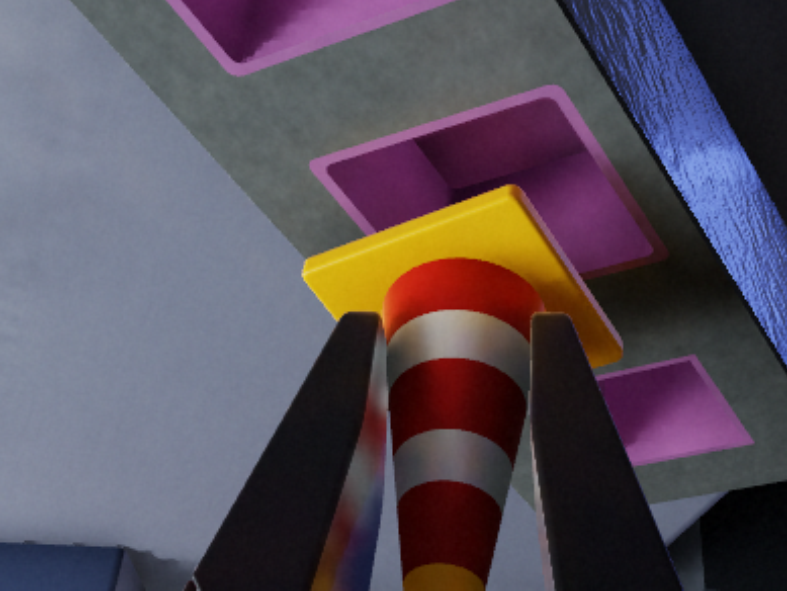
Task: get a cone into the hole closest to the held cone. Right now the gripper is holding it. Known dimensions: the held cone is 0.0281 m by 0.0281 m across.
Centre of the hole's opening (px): (491, 211)
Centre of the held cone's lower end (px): (465, 301)
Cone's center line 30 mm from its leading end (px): (448, 526)
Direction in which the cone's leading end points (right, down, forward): [0.09, -0.55, 0.83]
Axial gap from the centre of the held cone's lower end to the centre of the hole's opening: 7.7 mm
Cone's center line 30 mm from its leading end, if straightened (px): (446, 549)
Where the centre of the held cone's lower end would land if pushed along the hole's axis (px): (469, 249)

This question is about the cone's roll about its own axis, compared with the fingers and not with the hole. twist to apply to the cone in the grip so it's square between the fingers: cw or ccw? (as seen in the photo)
cw

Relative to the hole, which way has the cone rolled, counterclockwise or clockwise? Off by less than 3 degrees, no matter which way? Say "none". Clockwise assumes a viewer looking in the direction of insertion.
none

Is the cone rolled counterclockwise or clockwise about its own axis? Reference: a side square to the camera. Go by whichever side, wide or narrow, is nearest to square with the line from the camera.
Counterclockwise

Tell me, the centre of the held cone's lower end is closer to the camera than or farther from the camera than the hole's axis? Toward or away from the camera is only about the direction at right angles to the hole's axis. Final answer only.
Farther

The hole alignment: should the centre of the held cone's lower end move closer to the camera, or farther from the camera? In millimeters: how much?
Closer, 7.5 mm

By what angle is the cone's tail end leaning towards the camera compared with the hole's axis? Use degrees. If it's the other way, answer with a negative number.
8

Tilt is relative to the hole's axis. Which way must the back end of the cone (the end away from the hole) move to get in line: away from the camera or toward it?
Away from the camera

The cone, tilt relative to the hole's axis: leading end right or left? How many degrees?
0 degrees
